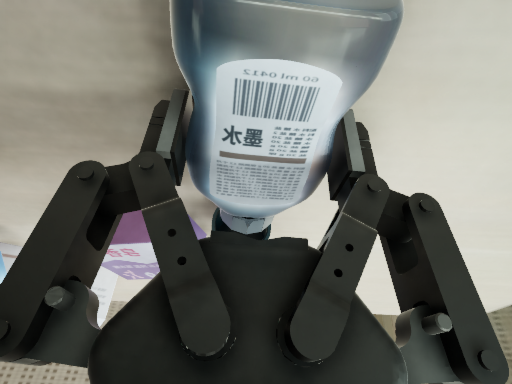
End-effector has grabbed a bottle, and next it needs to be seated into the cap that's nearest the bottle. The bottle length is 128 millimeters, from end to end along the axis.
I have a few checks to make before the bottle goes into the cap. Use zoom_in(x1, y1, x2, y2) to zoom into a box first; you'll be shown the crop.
zoom_in(140, 30, 410, 300)
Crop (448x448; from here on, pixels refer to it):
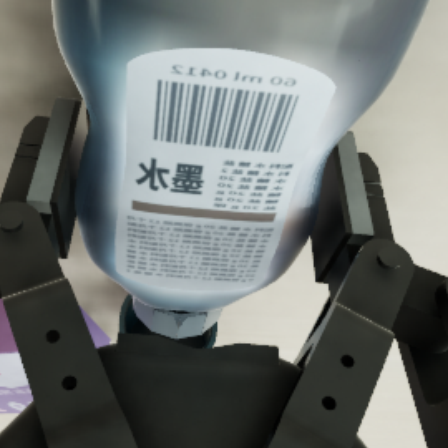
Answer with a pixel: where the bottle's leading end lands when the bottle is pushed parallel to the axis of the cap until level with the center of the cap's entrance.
[174, 319]
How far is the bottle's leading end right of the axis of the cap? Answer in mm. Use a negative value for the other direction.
2.2
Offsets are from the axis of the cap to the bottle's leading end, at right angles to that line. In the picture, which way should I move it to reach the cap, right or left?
left
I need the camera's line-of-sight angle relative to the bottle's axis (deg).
30
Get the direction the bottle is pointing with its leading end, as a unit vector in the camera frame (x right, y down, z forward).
[-0.12, 0.54, 0.83]
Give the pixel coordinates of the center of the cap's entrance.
[168, 321]
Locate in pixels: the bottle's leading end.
[177, 295]
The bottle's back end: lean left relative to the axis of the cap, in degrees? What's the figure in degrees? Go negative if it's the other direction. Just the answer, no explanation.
-1
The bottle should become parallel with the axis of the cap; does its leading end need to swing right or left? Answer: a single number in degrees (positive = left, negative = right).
-1
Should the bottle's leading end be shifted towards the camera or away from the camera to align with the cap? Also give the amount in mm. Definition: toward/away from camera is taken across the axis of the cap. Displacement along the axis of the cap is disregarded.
1.4 mm towards
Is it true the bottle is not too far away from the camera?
No
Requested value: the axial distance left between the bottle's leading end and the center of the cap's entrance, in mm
18.3
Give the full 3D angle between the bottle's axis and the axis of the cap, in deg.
2
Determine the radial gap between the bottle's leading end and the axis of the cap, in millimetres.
2.6
